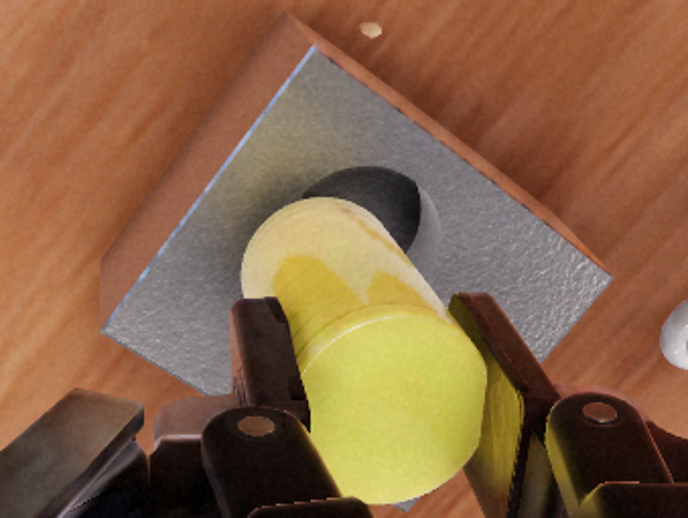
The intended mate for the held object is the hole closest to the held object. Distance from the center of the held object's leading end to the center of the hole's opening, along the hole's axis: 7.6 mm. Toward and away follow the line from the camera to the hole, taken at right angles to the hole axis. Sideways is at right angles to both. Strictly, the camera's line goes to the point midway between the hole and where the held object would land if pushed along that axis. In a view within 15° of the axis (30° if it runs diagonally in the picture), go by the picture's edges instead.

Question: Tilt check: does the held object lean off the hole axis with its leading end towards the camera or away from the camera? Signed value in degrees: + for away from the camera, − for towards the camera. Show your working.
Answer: Leading end at (319, 272)
50 mm back along its center line: (376, 384)
If it were straight, that would be at (375, 410)
The difference has a component of 22.3 px towards the camera
At about 5.8 px/mm, that's 22.3 / 5.8 = 3.8 mm
Its back end leans asin(3.8 / 50) = 4° that way, so its leading end points away from the camera
So: +4
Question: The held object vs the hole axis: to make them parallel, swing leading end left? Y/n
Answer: no
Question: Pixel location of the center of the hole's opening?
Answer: (361, 245)
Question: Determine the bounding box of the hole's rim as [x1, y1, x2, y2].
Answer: [280, 166, 441, 319]
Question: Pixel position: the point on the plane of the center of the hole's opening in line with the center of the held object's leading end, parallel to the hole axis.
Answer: (312, 256)
